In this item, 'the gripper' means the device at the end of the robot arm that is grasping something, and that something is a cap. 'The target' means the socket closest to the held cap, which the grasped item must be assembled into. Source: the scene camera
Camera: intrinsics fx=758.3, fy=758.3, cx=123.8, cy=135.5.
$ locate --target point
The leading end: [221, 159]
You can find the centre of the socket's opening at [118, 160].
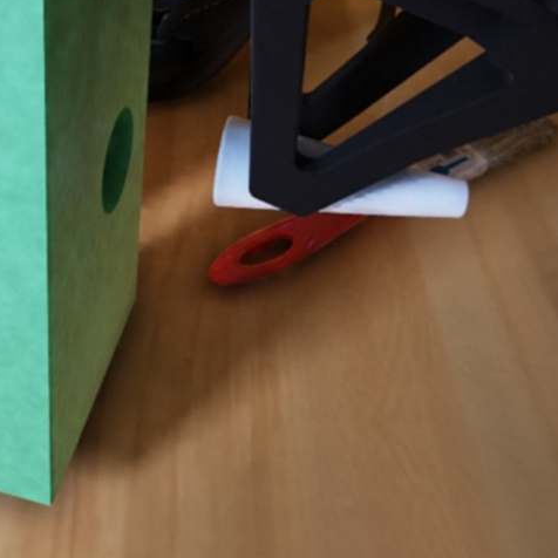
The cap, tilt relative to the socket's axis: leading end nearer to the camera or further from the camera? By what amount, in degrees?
0°
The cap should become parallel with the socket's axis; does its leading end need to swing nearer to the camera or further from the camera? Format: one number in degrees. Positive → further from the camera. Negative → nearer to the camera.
0
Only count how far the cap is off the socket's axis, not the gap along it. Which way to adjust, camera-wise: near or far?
Far.
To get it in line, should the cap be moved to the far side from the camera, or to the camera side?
To the far side from the camera, 3.4 mm.
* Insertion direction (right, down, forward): [-0.96, -0.16, 0.22]
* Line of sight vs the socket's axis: 77°
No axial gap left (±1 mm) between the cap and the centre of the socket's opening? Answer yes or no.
No
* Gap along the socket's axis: 26.4 mm
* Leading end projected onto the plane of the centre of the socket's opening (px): [118, 142]
